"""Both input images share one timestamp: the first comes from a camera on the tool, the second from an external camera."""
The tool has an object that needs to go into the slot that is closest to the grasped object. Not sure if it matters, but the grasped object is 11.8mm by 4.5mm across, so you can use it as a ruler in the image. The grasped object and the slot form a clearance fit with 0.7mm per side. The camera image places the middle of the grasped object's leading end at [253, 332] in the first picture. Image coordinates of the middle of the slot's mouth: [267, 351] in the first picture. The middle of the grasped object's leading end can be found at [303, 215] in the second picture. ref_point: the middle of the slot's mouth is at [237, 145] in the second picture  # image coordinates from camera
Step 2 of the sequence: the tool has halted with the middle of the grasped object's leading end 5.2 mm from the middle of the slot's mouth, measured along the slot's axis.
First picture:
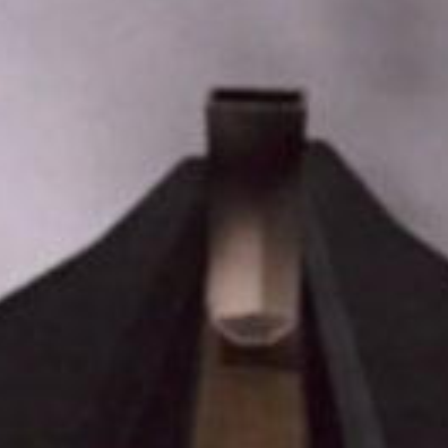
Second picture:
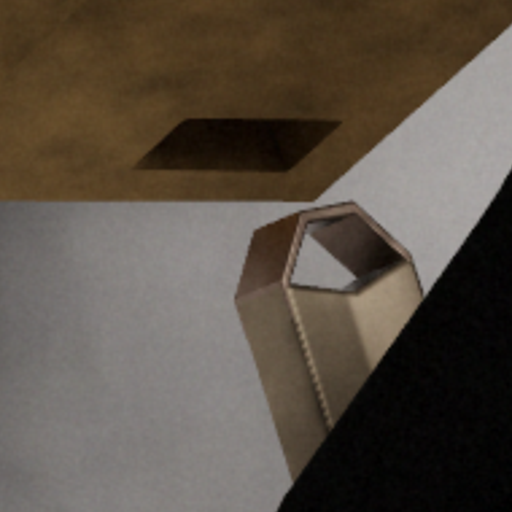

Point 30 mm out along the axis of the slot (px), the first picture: [307, 226]
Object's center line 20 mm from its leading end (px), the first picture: [255, 216]
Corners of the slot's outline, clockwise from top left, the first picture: [221, 327], [314, 337], [313, 375], [218, 365]
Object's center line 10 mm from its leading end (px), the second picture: [353, 372]
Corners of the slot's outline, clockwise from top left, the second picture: [128, 170], [185, 118], [345, 120], [288, 171]
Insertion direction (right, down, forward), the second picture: [-0.33, -0.84, 0.43]
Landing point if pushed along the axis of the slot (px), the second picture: [272, 142]
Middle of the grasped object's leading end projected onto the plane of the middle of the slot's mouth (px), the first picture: [248, 351]

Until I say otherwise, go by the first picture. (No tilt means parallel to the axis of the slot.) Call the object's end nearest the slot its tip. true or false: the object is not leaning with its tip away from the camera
true

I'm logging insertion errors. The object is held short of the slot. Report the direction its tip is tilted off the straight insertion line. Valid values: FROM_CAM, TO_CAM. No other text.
TO_CAM

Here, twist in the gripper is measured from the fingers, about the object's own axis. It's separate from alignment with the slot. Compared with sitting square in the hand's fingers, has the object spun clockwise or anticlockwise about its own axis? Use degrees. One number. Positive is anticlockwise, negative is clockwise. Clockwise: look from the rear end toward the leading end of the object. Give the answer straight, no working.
0

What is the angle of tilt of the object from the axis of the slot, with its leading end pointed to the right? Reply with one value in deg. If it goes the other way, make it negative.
11

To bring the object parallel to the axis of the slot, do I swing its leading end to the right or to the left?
Left

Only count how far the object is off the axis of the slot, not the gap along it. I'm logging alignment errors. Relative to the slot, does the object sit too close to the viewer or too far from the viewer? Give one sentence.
It sits too close to the viewer.

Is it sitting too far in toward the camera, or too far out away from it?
Too far in toward the camera

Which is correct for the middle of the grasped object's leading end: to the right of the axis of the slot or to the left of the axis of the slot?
Left

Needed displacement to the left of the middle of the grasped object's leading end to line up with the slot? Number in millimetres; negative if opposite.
-2.5
